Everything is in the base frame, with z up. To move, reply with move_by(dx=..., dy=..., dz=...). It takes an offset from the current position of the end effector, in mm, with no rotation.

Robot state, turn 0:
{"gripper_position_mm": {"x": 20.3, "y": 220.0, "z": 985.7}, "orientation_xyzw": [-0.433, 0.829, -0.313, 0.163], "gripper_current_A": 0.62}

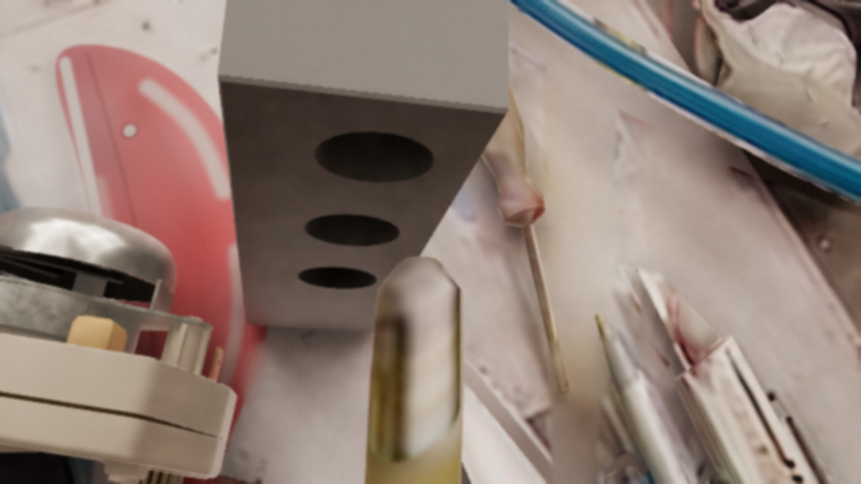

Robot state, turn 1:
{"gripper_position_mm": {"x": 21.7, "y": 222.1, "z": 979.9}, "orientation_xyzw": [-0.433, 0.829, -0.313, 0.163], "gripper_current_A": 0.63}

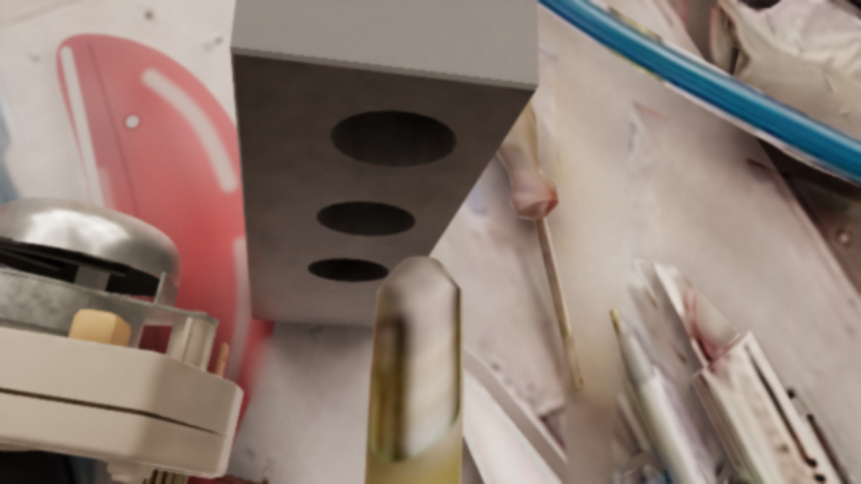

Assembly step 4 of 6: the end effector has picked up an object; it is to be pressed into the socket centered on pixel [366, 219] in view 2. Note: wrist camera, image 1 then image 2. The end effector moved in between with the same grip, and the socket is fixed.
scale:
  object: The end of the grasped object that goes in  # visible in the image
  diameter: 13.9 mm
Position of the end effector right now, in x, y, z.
{"x": 21.7, "y": 222.1, "z": 979.9}
